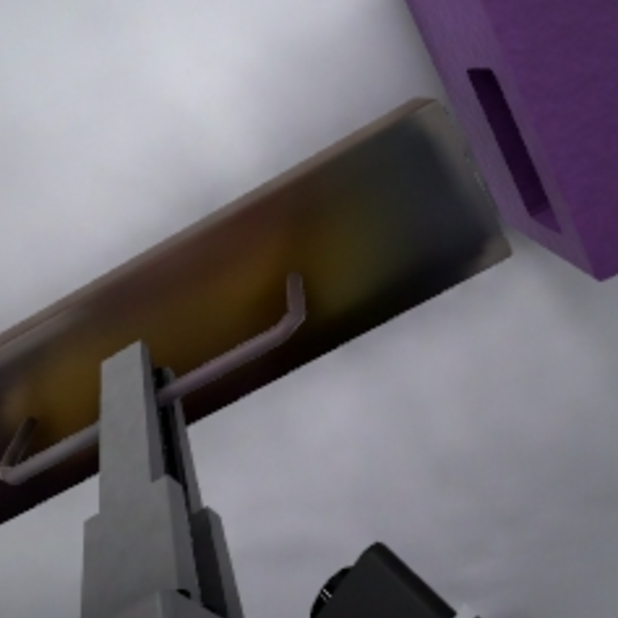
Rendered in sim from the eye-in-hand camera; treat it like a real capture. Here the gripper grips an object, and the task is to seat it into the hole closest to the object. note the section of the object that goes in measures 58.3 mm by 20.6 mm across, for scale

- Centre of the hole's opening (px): (513, 150)
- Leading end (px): (467, 173)
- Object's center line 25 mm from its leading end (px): (398, 210)
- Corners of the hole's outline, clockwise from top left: (464, 68), (492, 68), (564, 237), (530, 218)
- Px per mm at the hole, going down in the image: 3.0
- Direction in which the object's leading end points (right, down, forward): [0.87, -0.49, -0.10]
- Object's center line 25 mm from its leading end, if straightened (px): (397, 208)
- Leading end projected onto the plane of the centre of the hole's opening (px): (519, 146)
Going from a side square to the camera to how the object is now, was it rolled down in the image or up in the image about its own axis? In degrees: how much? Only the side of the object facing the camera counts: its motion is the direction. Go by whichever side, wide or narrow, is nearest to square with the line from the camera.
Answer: 20° down
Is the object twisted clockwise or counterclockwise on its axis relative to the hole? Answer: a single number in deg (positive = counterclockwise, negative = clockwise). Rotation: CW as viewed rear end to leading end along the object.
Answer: 0
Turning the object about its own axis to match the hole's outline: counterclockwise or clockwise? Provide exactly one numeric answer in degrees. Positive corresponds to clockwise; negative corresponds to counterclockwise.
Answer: 0
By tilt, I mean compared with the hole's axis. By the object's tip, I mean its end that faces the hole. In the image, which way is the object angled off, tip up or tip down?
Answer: Tip up
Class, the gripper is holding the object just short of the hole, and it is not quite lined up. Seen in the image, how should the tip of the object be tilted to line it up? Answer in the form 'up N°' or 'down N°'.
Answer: down 2°
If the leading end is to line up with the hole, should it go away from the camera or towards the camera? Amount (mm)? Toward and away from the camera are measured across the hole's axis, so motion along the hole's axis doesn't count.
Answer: Can't tell exactly from this view: probably between 2.0 mm away and 13.0 mm away. A closer look or another angle would help.
